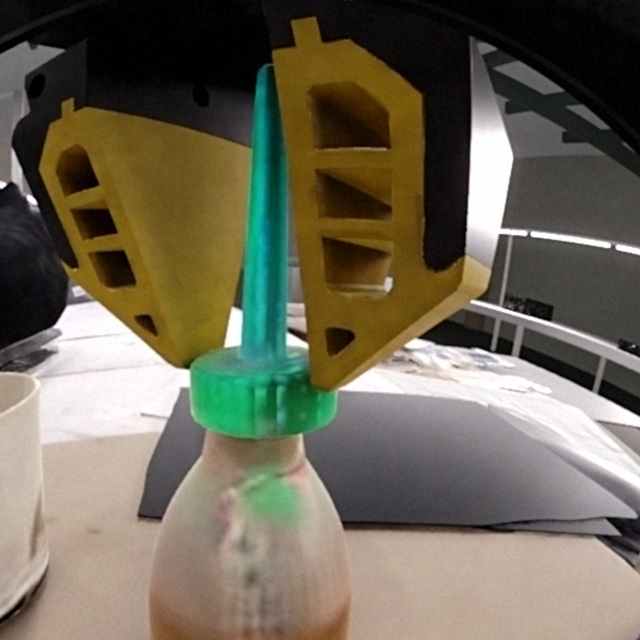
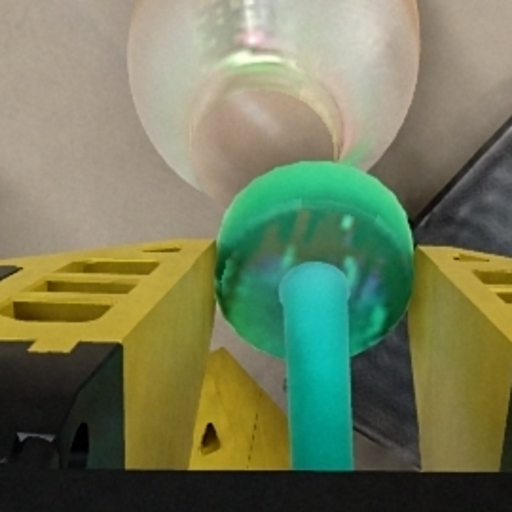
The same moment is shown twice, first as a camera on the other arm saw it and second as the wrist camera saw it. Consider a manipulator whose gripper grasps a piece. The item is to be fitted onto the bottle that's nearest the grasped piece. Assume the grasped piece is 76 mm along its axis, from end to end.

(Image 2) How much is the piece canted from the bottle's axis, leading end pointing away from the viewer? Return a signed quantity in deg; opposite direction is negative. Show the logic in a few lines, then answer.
Leading end at (315, 242)
30 mm back along its center line: (313, 368)
If it were straight, that would be at (317, 355)
The difference has a component of 13.8 px away from the viewer
At about 6.16 px/mm, that's 13.8 / 6.16 = 2.2 mm
Its tail end leans asin(2.2 / 30) = 4° that way, so its leading end points toward the viewer
So: -4

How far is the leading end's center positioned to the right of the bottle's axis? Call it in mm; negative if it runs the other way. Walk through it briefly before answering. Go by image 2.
Leading end at (315, 242), bottle at (263, 155)
Gap along the axis ≈ 8.6 mm
Pushed straight on, it lands at (315, 217)
Its miss has a component of 53.7 px to the right
Scale that way ≈ 5.83 px/mm
Offset = 53.7 / 5.83 = 9.2 mm
So: 9.2

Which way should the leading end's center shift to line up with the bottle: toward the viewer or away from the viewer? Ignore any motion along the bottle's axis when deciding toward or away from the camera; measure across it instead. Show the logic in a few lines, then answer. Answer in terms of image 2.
Image 2: leading end at (315, 242), bottle at (263, 155)
Image 1: leading end at (263, 411), bottle at (254, 424)
Let g be the gap along the axis, d the offset away from image 2's camera, and s the offset to the right in image 2
s ≈ 9.2 mm
In image 2 it looks 13.6 mm out along the axis: 0.42 g + 0.9 d - 0.06 s = 13.6
In image 1 it looks 3.2 mm out along the axis: 0.94 g - 0.29 d - 0.17 s = 3.2
Solving: g = 8.7 mm, d = 11.7 mm
So: toward

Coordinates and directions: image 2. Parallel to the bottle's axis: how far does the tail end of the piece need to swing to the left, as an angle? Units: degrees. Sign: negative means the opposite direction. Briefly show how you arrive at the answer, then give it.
Leading end at (315, 242)
30 mm back along its center line: (313, 368)
If it were straight, that would be at (317, 355)
The difference has a component of 3.6 px to the left
At about 7.34 px/mm, that's 3.6 / 7.34 = 0.5 mm
Its tail end leans asin(0.5 / 30) = 1° that way, so its leading end points to the right
So: -1
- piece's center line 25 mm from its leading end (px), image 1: (262, 300)
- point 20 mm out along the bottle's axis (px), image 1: (257, 349)
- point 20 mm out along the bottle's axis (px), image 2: (257, 212)
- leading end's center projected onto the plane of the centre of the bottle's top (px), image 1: (262, 446)
